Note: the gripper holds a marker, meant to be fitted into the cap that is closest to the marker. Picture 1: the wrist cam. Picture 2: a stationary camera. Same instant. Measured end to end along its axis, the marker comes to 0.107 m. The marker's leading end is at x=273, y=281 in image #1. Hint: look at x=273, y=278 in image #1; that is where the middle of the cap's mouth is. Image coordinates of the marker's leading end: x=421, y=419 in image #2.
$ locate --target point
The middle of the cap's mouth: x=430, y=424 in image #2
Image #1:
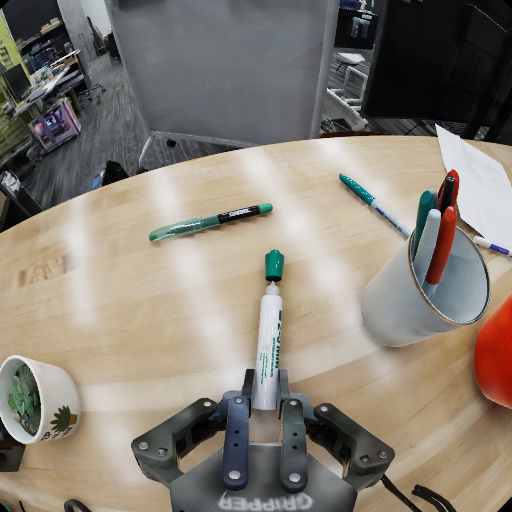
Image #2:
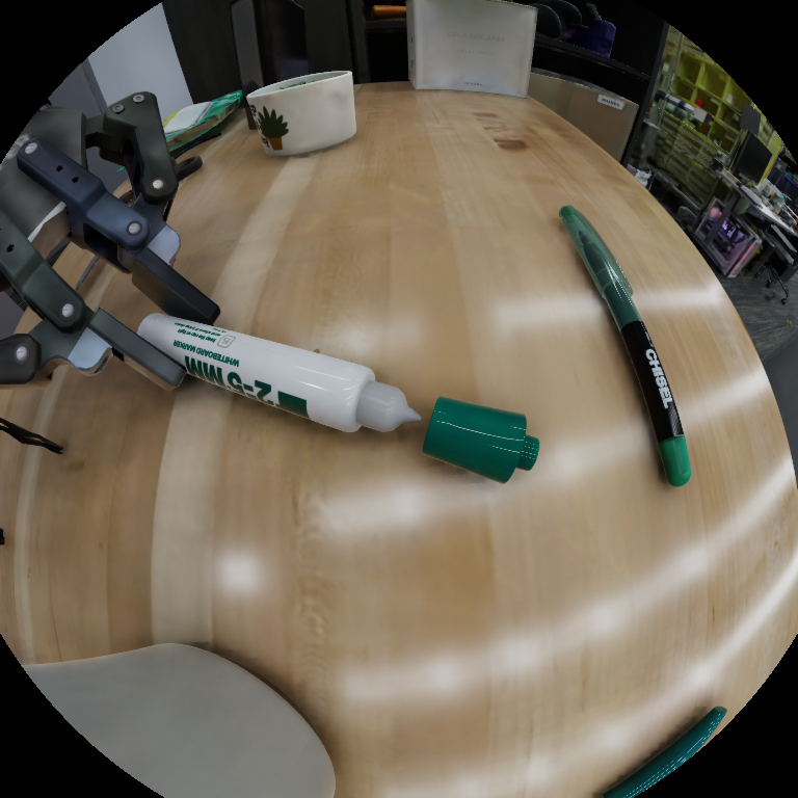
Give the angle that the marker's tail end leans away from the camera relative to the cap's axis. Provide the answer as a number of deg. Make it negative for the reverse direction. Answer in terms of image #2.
0
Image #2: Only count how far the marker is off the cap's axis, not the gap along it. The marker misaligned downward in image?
No
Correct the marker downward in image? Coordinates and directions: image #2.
Yes
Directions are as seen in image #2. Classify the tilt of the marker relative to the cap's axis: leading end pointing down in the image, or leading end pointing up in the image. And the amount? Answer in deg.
0°
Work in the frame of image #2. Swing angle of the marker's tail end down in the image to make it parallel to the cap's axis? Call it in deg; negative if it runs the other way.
0
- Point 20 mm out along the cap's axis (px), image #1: x=272, y=300
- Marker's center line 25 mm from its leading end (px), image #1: x=271, y=308
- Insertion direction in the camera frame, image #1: [0.08, -0.88, 0.46]
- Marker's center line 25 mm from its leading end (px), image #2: x=330, y=391
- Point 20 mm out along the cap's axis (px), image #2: x=356, y=402
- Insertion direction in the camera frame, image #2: [0.94, 0.28, -0.17]
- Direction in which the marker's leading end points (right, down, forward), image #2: [0.95, 0.28, -0.17]
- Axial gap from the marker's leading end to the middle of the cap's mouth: 2.7 mm
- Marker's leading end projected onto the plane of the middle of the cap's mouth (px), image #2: x=431, y=422
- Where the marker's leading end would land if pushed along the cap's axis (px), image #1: x=273, y=278
